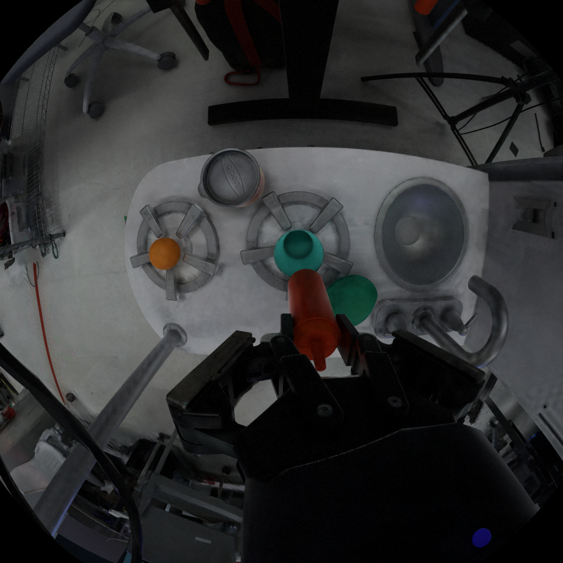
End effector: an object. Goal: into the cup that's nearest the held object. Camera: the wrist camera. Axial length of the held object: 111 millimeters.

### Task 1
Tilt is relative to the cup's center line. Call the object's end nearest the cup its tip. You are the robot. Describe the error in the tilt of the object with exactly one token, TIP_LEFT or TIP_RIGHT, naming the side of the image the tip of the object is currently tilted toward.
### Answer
TIP_LEFT
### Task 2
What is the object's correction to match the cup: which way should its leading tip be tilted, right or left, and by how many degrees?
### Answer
Right, 2.6 degrees
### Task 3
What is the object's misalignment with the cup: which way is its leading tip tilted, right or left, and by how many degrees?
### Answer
Left, 2.6 degrees
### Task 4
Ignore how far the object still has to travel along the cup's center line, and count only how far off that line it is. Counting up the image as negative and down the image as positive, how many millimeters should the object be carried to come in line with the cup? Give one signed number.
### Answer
-29.6 mm
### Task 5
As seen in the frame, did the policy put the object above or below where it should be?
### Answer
Below
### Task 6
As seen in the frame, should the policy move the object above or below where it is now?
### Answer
Above
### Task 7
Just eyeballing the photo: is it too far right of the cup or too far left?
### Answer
It's too far right.
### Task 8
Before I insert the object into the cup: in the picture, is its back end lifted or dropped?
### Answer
Dropped
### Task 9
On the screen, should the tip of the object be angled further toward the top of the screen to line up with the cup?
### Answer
No
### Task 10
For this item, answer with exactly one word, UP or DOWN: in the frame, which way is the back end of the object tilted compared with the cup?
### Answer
DOWN
